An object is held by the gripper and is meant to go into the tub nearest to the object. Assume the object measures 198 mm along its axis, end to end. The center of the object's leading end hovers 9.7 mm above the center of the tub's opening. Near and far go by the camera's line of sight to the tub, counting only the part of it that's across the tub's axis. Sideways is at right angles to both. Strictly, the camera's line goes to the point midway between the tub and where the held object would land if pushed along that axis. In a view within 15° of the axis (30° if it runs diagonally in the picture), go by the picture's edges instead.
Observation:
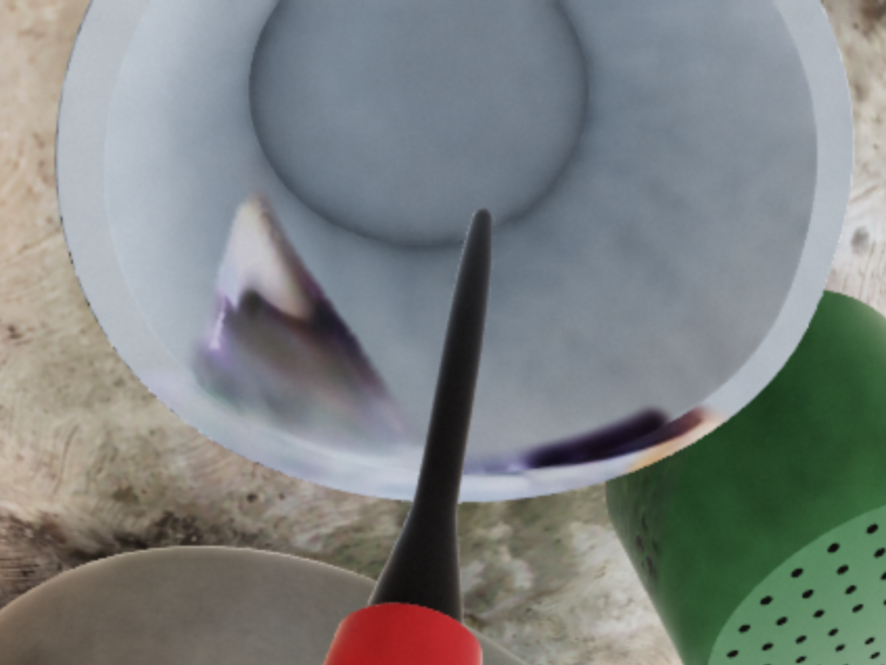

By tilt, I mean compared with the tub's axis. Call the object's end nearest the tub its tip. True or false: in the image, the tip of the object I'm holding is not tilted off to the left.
True

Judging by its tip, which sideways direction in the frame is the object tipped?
Right

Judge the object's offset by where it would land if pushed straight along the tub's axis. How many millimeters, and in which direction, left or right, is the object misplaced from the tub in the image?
1 mm, left

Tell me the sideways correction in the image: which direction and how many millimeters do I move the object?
Right, 1 mm

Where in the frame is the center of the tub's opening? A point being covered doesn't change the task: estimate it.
(482, 202)

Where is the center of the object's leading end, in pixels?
(483, 212)

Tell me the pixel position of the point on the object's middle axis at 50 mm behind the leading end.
(467, 315)

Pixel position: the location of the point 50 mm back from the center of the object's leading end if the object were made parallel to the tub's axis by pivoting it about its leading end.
(527, 297)

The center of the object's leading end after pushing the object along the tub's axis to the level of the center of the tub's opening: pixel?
(477, 200)
